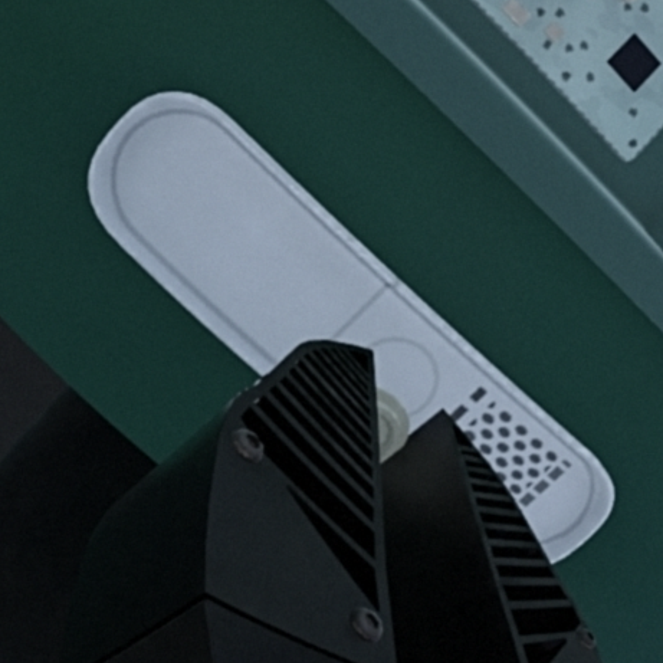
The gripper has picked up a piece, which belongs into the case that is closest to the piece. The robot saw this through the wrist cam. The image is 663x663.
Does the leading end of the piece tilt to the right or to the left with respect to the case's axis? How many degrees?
left, 1°
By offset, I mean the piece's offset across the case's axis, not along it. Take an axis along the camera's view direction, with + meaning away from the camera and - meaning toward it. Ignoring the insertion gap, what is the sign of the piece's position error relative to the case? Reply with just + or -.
-
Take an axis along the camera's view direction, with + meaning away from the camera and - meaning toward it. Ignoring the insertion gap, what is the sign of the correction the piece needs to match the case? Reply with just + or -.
+
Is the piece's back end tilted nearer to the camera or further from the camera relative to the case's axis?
further
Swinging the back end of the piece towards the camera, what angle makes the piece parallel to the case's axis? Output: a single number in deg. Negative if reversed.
13
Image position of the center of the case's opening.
(369, 366)
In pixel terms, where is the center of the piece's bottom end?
(355, 426)
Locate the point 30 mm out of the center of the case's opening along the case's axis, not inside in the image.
(374, 426)
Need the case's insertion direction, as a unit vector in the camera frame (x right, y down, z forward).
[-0.09, -0.11, 0.99]
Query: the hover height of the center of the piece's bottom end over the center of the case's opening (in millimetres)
35.8 mm
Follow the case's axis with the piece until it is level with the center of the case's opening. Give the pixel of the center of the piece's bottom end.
(353, 353)
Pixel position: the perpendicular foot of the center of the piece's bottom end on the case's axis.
(375, 441)
